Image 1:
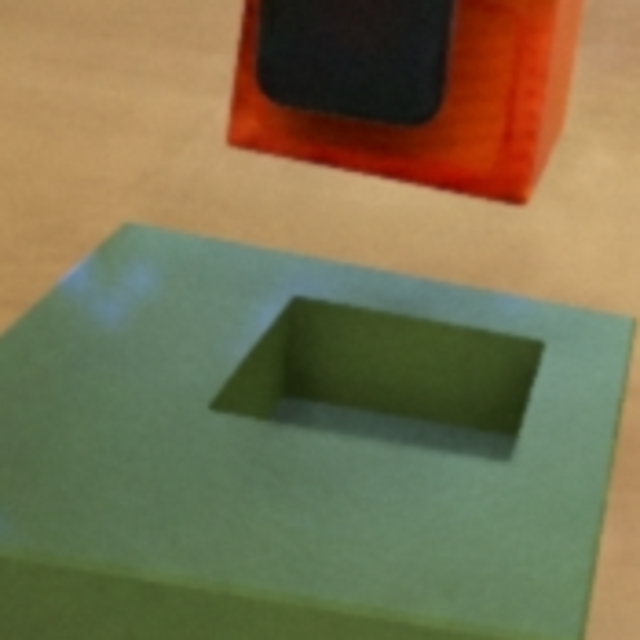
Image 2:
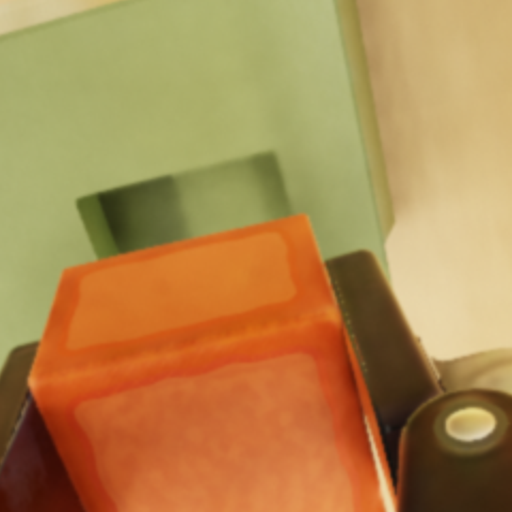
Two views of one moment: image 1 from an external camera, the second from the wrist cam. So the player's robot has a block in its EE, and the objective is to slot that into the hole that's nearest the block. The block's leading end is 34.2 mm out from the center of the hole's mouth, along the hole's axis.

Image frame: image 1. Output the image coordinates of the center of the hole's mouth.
(391, 372)
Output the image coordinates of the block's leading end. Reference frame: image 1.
(409, 137)
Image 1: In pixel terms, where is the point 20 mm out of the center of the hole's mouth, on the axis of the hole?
(409, 244)
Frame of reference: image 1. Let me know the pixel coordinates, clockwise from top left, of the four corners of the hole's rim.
(290, 293), (546, 341), (509, 464), (205, 410)
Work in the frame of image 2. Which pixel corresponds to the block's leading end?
(216, 343)
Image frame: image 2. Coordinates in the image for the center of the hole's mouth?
(203, 264)
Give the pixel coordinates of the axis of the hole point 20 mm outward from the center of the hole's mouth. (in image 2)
(203, 315)
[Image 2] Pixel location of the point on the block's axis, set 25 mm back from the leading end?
(220, 448)
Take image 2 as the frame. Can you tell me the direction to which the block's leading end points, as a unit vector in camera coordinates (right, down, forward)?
[-0.07, -0.48, 0.87]
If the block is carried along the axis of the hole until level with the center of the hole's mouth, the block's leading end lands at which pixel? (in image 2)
(214, 250)
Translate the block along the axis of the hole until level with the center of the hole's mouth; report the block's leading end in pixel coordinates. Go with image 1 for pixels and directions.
(379, 360)
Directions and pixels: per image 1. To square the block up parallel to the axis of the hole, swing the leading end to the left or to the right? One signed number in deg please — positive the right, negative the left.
0
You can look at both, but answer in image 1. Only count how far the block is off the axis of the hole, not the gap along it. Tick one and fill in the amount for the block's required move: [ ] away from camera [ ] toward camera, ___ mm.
Toward camera, 3.2 mm
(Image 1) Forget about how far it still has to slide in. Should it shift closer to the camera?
Yes
